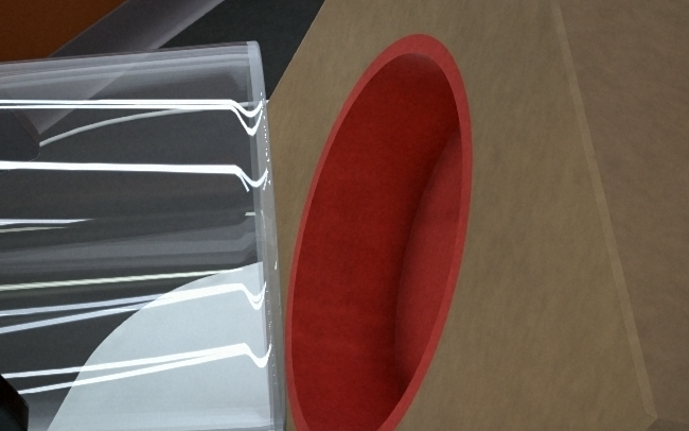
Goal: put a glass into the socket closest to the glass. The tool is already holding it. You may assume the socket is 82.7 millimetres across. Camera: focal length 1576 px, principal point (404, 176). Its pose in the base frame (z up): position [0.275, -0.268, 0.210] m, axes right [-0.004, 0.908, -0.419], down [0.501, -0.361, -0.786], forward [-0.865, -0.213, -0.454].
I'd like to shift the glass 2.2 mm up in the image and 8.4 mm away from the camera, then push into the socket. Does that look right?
Not yet. That move goes the wrong way. Tilt the glass's tail end 17° up in the image and 17° toward the camera, pivoting on its leading end. Shift the glass 2.2 mm up in the image and 8.4 mm toward the camera. Then push it straight in.

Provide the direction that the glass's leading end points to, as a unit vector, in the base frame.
[-0.14, 0.90, -0.41]

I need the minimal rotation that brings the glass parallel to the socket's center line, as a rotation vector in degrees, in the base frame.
[-22, 0, 7]

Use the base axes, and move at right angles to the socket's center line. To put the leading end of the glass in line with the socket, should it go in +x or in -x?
+x

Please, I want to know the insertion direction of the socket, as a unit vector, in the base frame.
[-0.23, 0.66, -0.72]
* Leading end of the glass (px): (271, 238)
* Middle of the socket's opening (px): (368, 248)
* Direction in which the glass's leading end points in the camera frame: [0.99, -0.07, 0.11]
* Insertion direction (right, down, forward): [0.90, 0.22, 0.38]
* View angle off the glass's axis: 88°
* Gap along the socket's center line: 18.1 mm
